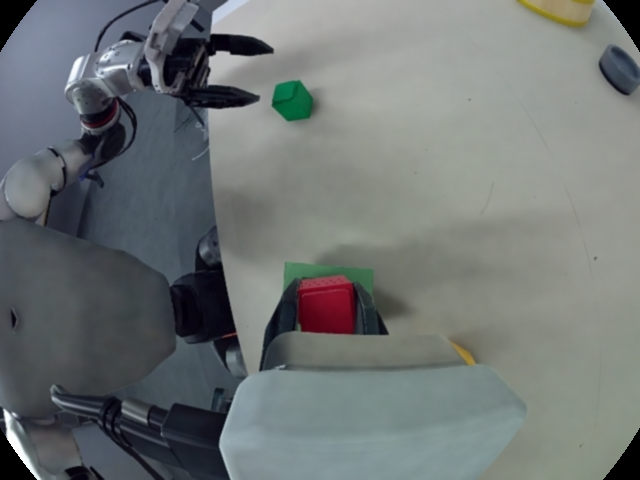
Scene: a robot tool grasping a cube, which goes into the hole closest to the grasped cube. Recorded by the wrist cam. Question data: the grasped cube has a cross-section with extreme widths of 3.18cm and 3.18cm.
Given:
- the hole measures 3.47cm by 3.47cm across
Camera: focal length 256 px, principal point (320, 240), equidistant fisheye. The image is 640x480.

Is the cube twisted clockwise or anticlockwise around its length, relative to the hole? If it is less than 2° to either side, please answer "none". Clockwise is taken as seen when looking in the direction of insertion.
anticlockwise
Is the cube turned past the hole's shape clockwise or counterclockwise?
counterclockwise
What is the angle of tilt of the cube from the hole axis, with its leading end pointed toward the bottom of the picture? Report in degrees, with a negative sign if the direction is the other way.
-12.4
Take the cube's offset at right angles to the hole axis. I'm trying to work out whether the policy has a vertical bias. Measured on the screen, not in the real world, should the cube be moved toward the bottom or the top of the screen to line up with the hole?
Bottom
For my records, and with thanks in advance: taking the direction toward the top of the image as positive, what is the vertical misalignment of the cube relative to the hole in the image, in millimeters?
+2.0 mm
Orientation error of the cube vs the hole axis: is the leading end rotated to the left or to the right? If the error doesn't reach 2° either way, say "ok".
right
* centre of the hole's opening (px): (323, 302)
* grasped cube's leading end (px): (323, 299)
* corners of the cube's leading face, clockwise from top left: (298, 280), (343, 274), (348, 317), (304, 323)
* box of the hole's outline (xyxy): [297, 276, 348, 327]
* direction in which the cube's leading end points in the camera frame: [-0.04, 0.02, 1.00]
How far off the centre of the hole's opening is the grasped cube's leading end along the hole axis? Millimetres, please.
Unclear from nearly end-on: about 0 to 13 mm. A look from the side would help.
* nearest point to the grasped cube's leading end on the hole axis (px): (324, 302)
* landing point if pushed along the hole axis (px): (322, 299)
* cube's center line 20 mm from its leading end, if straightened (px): (327, 299)
